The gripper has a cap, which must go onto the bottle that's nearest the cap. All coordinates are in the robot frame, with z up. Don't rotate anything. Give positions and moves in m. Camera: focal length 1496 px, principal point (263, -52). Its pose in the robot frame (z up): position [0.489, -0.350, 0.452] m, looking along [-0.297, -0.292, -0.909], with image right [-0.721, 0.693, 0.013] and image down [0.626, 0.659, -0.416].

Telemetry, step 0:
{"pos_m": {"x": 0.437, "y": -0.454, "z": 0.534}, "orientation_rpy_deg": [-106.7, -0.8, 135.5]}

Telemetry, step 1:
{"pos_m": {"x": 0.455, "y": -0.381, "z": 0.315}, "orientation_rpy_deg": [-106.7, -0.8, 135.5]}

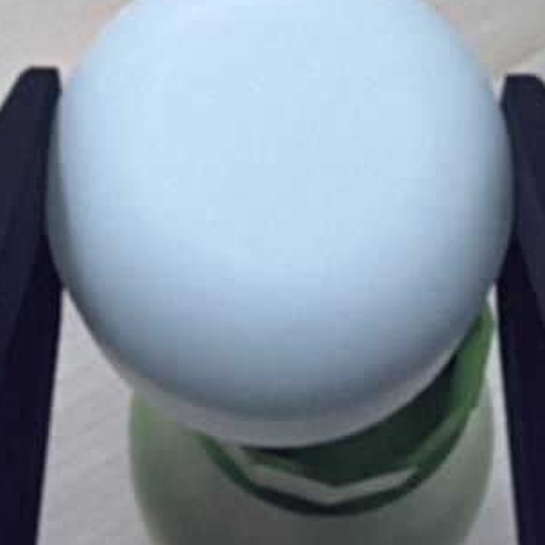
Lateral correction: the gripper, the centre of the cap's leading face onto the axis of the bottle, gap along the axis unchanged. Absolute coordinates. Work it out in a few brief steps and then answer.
Now at {"x": 0.455, "y": -0.381, "z": 0.315}
Move by {"x": -0.003, "y": 0.008, "z": 0.000}
x: 0.455 - 0.003 = 0.452
y: -0.381 + 0.008 = -0.373
z: 0.315 + 0.000 = 0.315
Answer: {"x": 0.452, "y": -0.373, "z": 0.315}
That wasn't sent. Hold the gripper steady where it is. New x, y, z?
{"x": 0.455, "y": -0.381, "z": 0.315}
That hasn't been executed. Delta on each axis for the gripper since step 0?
{"x": 0.018, "y": 0.073, "z": -0.219}
